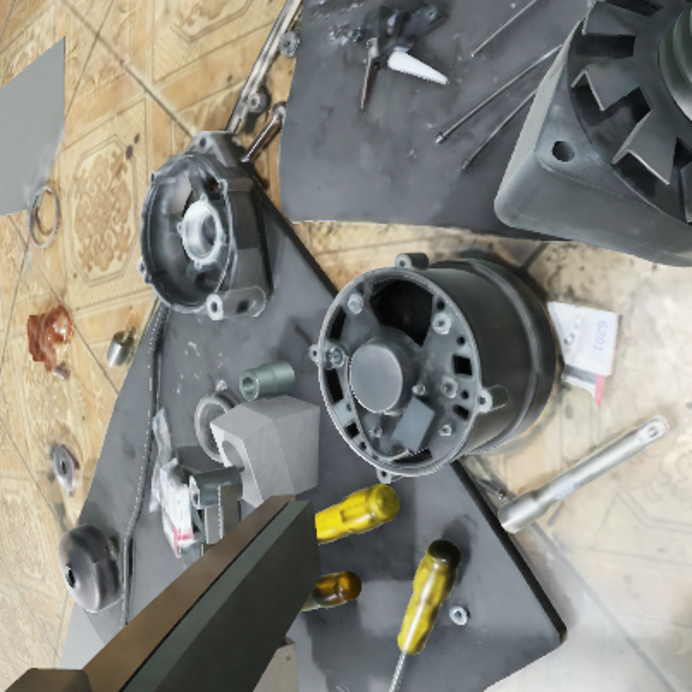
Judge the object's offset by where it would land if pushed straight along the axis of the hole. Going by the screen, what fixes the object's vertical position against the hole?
Bring it higher

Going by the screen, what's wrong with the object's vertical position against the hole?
It's low

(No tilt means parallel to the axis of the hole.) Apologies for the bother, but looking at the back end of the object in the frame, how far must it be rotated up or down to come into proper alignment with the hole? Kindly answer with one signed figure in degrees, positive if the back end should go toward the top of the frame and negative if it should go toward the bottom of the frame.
-22°
